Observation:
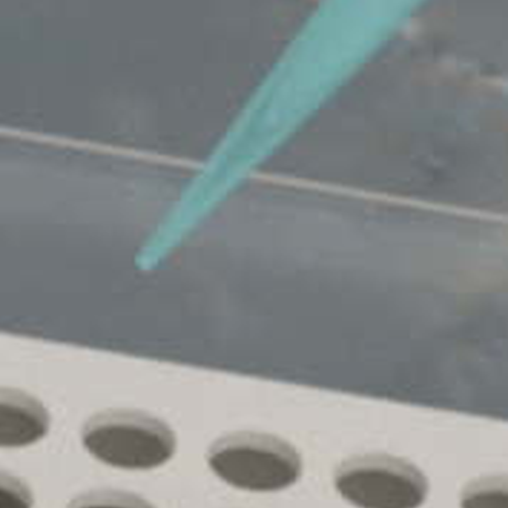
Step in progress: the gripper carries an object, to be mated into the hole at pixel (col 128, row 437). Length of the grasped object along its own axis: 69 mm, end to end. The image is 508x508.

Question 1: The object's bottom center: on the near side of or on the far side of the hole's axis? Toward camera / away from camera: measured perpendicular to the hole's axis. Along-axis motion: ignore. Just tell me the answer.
Far side
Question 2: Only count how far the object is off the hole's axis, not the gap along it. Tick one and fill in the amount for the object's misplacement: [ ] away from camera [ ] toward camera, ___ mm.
Away from camera, 6.0 mm
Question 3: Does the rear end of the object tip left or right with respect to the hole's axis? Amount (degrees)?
26° right
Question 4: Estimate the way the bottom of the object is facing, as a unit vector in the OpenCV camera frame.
[-0.56, 0.64, 0.52]
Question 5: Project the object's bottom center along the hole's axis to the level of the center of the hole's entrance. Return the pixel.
[123, 390]
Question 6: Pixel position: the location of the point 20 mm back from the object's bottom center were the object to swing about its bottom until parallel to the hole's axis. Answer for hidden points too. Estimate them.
[177, 67]
